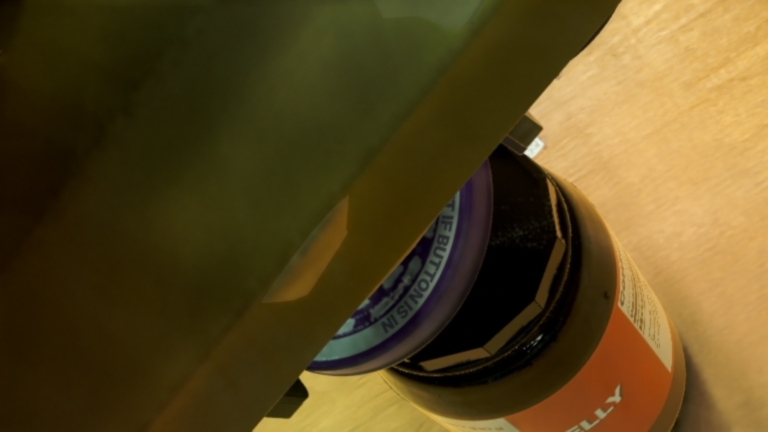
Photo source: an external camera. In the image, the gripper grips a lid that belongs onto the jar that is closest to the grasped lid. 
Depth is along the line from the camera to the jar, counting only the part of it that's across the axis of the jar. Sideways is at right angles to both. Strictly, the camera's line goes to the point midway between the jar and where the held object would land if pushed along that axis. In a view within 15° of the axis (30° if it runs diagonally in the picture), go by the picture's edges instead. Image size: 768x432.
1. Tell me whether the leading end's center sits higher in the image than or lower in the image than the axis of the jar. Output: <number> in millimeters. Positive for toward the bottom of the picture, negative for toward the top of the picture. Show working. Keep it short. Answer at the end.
Leading end at (348, 213), jar at (434, 239)
Gap along the axis ≈ 40.8 mm
Pushed straight on, it lands at (421, 278)
Its miss has a component of 37.6 px toward the bottom of the picture
Scale that way ≈ 4.23 px/mm
Offset = 37.6 / 4.23 = 8.9 mm
Answer: 8.9

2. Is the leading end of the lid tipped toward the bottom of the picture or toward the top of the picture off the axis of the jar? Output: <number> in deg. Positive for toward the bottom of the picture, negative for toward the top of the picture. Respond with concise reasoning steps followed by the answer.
Leading end at (348, 213)
10 mm back along its center line: (321, 205)
If it were straight, that would be at (327, 194)
The difference has a component of 12.2 px toward the bottom of the picture
At about 4.99 px/mm, that's 12.2 / 4.99 = 2.4 mm
Its back end leans asin(2.4 / 10) = 14° that way, so its leading end points toward the top of the picture
Answer: -14
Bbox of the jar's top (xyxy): [321, 125, 556, 361]
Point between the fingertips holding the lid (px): (403, 252)
